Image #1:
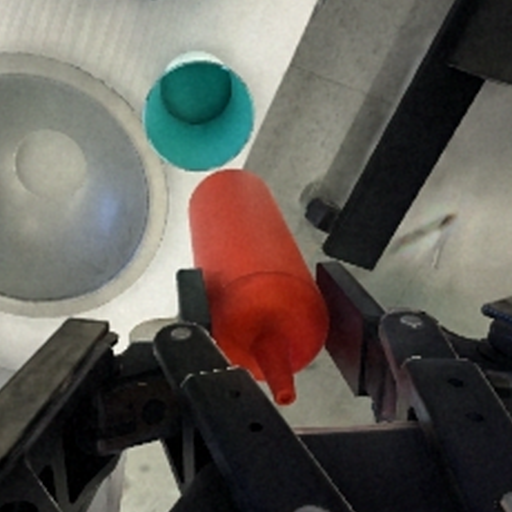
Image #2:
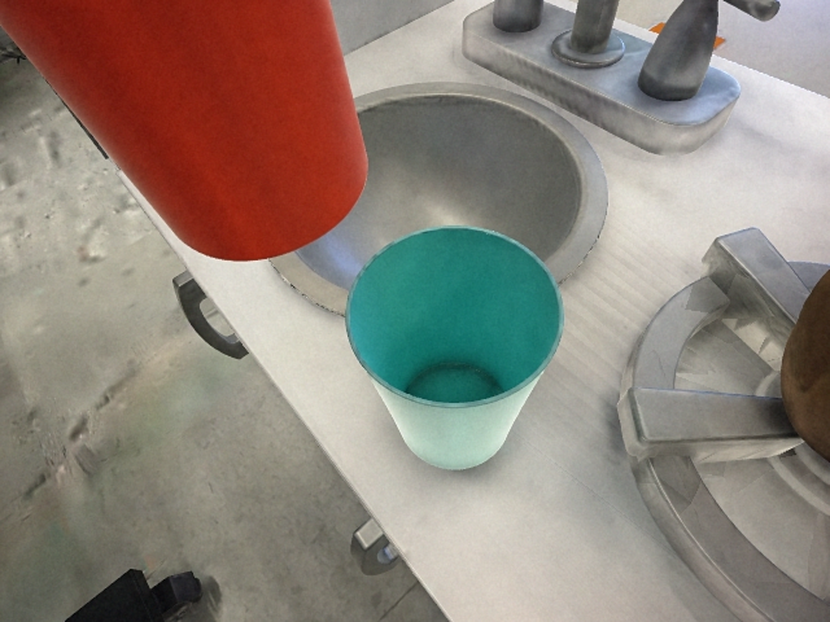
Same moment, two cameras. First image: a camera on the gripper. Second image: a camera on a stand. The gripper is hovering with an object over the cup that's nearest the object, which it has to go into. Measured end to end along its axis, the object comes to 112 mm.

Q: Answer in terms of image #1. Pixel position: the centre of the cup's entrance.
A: (198, 118)
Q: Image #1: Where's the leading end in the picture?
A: (230, 207)
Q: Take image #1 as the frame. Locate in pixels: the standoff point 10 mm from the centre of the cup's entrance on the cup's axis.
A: (199, 123)
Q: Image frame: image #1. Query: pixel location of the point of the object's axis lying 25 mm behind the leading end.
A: (238, 234)
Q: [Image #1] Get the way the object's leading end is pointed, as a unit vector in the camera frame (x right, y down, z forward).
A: [0.00, -0.45, 0.89]
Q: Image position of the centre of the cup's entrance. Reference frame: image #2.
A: (452, 304)
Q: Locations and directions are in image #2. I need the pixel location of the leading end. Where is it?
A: (270, 185)
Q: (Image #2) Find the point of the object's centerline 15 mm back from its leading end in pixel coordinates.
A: (231, 107)
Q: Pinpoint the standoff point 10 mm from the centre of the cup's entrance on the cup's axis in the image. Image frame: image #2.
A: (452, 277)
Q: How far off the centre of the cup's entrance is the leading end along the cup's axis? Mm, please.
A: 34.5 mm
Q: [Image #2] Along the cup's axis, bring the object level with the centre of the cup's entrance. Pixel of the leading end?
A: (320, 300)
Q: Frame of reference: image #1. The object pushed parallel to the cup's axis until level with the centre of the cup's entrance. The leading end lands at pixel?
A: (224, 179)
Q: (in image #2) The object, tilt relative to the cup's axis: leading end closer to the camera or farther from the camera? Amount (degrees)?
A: 1 deg farther
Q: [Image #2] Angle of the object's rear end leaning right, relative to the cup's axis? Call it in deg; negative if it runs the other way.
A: -2
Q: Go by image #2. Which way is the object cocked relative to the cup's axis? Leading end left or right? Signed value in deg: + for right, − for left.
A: 2
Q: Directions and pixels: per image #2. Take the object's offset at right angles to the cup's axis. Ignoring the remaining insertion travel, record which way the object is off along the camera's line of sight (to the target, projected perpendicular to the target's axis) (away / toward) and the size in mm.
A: Away, 9.2 mm
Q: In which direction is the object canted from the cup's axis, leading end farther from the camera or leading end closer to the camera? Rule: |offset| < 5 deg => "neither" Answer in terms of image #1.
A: neither
